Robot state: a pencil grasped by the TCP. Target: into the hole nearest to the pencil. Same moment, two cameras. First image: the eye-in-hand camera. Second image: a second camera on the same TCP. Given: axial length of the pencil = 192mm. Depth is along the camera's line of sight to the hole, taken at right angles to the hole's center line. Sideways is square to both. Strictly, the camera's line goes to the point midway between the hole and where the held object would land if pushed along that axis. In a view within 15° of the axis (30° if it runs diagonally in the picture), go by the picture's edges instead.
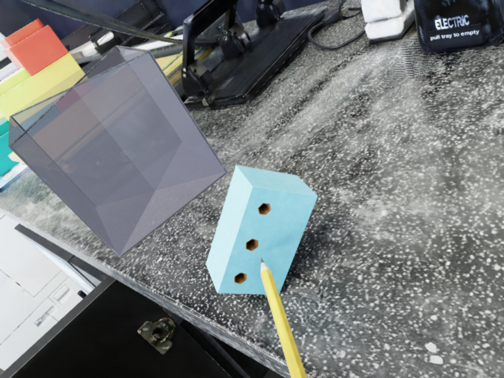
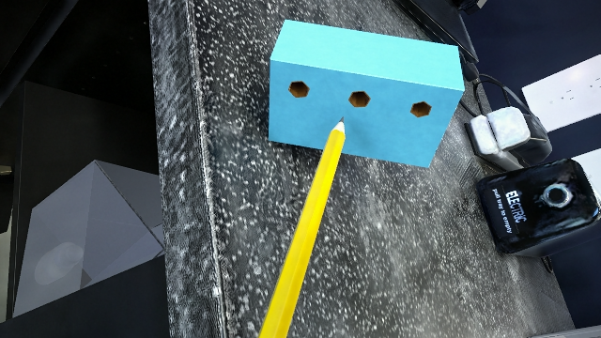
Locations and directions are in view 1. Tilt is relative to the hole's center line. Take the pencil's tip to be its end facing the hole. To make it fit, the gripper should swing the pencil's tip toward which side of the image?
Left
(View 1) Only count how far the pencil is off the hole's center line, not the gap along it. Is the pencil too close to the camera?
No.
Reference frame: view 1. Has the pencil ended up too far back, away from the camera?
Yes
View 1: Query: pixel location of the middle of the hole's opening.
(252, 244)
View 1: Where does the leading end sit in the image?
(261, 258)
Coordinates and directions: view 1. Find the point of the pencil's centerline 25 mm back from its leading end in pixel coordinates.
(269, 284)
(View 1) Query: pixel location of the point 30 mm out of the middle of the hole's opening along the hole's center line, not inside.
(268, 272)
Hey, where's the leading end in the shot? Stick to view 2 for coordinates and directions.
(343, 117)
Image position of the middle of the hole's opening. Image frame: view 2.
(359, 99)
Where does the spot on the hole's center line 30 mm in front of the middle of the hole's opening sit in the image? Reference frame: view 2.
(354, 146)
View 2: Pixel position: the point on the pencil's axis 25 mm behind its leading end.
(332, 150)
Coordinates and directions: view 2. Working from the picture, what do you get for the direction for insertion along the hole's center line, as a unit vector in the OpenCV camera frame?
[0.17, -0.73, 0.66]
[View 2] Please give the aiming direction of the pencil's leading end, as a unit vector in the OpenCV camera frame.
[0.25, -0.63, 0.74]
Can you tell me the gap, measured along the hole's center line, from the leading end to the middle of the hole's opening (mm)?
6.5
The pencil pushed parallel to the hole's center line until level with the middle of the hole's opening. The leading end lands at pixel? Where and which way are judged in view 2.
(344, 107)
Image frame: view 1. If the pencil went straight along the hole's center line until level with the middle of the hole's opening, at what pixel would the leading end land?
(257, 252)
